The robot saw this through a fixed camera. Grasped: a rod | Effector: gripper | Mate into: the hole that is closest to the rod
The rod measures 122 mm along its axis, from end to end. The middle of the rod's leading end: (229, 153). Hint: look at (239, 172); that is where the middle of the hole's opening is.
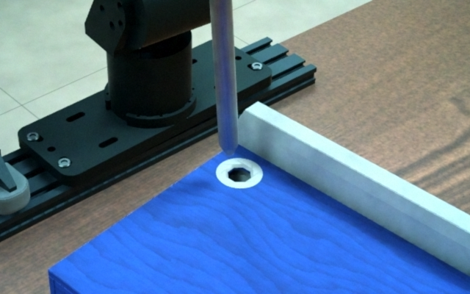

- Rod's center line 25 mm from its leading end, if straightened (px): (232, 99)
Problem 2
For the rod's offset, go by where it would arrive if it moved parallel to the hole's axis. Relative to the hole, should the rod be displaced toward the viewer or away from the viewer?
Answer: Away from the viewer
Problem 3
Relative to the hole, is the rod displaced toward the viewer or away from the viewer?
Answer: Toward the viewer
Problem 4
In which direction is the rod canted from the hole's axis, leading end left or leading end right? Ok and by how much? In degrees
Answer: 4 degrees right
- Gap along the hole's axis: 0.012 m
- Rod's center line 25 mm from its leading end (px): (226, 102)
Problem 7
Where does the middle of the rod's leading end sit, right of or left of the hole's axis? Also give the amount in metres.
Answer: 0.004 m left
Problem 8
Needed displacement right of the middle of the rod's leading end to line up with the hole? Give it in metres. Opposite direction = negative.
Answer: 0.004
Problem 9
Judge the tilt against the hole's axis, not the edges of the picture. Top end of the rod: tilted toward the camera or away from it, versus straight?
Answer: Toward
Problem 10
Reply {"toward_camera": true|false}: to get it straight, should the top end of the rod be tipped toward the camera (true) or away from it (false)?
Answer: {"toward_camera": false}
